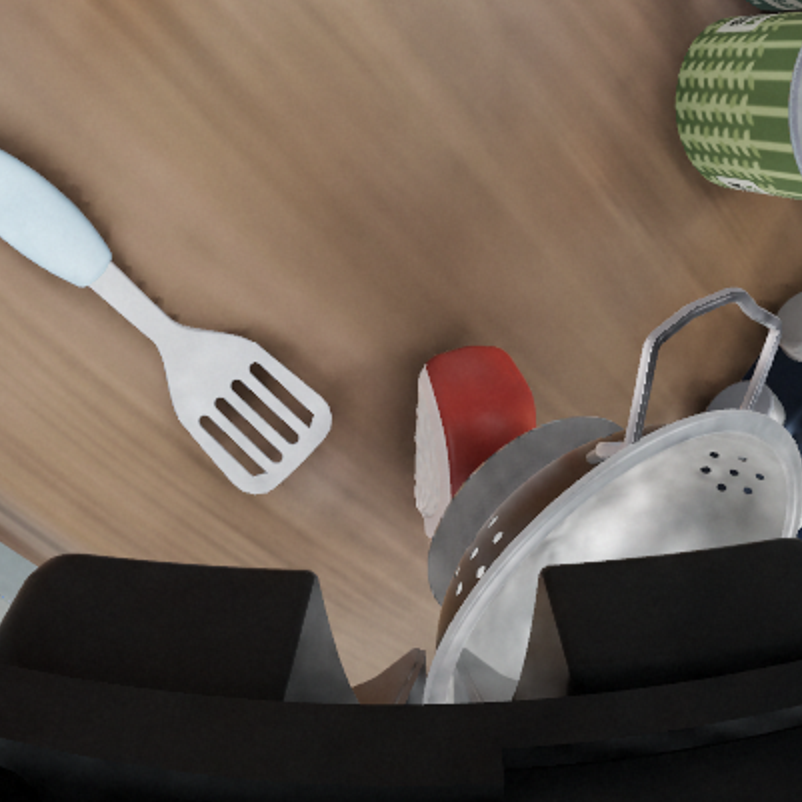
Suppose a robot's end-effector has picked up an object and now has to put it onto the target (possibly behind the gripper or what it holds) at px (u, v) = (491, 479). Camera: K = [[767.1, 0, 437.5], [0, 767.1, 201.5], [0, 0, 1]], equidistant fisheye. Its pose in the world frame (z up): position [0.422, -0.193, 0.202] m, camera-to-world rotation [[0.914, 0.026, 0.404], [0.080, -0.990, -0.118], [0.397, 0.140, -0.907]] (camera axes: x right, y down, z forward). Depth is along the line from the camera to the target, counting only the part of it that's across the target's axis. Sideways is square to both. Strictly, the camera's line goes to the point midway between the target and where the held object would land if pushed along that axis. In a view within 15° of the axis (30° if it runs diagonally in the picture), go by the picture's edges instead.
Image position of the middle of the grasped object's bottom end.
(540, 525)

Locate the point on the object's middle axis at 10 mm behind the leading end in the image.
(564, 549)

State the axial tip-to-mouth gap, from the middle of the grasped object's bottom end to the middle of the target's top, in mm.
29.0

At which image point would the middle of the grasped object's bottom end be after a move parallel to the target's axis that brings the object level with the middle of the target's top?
(485, 473)

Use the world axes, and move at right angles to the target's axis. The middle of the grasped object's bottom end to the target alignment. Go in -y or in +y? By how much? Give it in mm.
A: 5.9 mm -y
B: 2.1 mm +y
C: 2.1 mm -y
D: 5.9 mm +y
C

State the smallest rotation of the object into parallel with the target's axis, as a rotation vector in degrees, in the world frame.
[-6, -4, 0]

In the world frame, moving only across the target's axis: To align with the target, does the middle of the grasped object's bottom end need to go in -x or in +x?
+x

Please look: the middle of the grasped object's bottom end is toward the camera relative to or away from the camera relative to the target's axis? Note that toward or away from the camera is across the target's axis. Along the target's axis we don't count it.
toward

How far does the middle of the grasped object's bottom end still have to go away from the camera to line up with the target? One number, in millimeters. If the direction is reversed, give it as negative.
+2.8

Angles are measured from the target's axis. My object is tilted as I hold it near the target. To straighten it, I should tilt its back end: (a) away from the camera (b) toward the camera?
b

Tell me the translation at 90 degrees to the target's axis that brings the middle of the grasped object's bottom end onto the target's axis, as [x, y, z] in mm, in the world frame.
[1.8, -2.1, 0.0]
